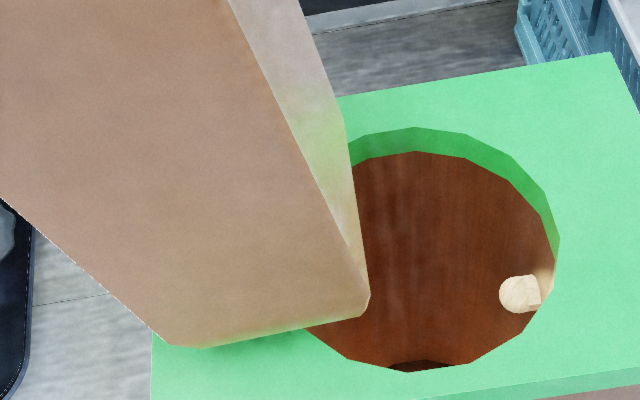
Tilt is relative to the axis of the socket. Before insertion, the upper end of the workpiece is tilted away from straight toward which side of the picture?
Left
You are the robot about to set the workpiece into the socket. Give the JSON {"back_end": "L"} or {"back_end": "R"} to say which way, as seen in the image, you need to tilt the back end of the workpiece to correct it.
{"back_end": "R"}
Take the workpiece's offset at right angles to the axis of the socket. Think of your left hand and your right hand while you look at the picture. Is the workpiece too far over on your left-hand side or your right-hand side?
It's too far over on the left-hand side.
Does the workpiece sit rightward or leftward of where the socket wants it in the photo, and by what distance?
Leftward, 30.7 mm
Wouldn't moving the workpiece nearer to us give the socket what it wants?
No
